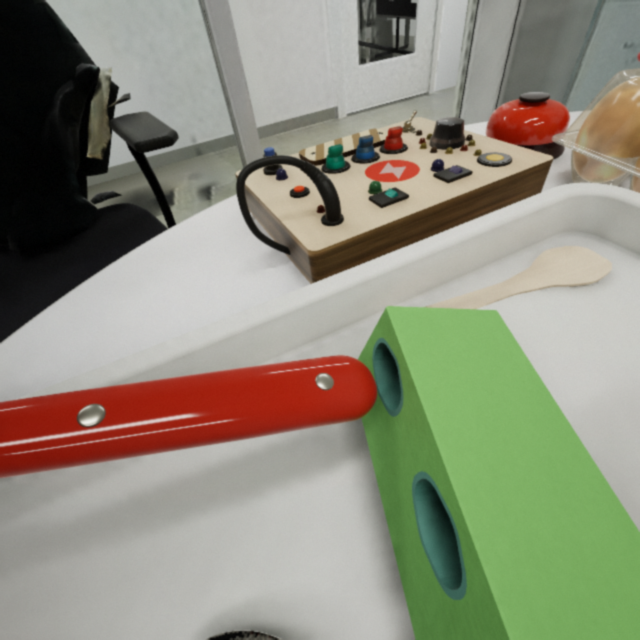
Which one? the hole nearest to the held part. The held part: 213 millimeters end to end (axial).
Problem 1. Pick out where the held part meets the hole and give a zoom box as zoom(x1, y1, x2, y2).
zoom(100, 210, 420, 530)
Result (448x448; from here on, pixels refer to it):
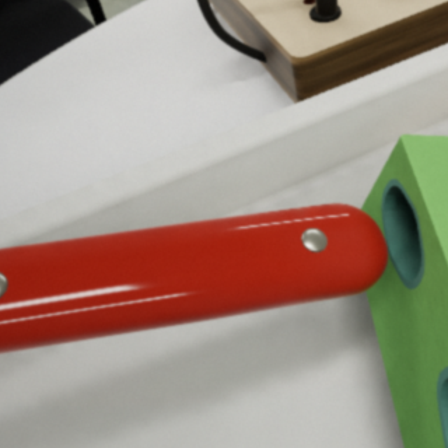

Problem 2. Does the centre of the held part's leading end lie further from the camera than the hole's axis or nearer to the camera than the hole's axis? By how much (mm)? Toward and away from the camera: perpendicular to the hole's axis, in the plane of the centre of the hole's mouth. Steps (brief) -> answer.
Leading end at (382, 241), hole at (400, 231)
Gap along the axis ≈ 2.5 mm
Pushed straight in, it lands at (393, 241)
Its miss has a component of 7.6 px further from the camera
Scale that way ≈ 2.22 px/mm
Offset = 7.6 / 2.22 = 3.4 mm
Answer: 3.4 mm further

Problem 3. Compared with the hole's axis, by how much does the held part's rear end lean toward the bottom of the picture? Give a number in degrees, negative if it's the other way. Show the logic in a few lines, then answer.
Leading end at (382, 241)
50 mm back along its center line: (118, 280)
If it were straight, that would be at (120, 248)
The difference has a component of 30.9 px toward the bottom of the picture
At about 6.05 px/mm, that's 30.9 / 6.05 = 5.1 mm
Its rear end leans asin(5.1 / 50) = 6° that way, so its leading end points toward the top of the picture
Answer: 6

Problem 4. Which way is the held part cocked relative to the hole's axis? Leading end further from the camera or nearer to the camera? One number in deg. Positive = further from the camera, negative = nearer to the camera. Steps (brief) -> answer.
If it were straight, the held part would be seen about 66° from end-on
It's seen about 60° from end-on
Its rear end leans 66 - 60 = 6° nearer to the camera, so its leading end points further from the camera
Answer: 6
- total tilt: 8 deg
